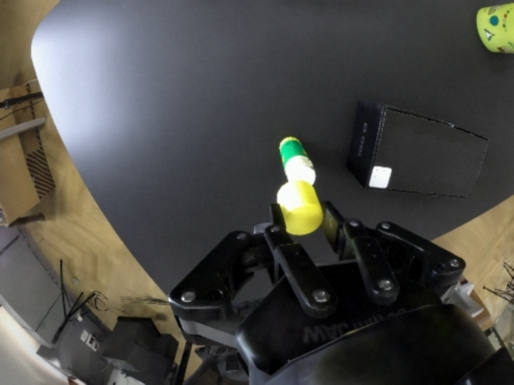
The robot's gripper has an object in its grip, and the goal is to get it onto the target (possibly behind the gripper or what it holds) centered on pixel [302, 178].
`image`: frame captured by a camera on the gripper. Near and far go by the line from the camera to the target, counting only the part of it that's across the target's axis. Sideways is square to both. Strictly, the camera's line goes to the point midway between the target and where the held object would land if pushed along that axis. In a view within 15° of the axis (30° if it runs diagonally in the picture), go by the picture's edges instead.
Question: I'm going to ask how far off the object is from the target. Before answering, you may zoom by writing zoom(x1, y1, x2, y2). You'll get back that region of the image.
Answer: zoom(240, 130, 350, 240)
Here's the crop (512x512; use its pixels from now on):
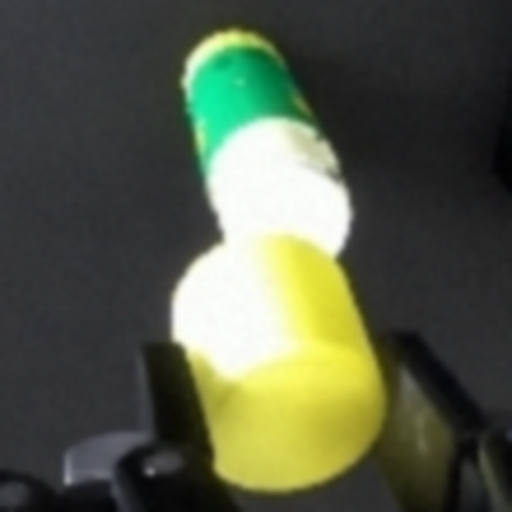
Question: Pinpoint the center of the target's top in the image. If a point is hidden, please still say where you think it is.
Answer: [289, 226]
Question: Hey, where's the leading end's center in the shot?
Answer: [261, 308]
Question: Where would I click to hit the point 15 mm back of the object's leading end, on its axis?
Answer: [276, 365]
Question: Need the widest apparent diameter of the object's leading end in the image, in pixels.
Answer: 178
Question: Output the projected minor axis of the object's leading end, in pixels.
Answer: 141
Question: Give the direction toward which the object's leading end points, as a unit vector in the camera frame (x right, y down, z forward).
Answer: [-0.03, -0.59, 0.81]
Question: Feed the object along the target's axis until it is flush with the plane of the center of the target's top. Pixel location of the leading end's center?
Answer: [240, 227]
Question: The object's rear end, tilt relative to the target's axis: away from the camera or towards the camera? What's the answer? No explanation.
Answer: away
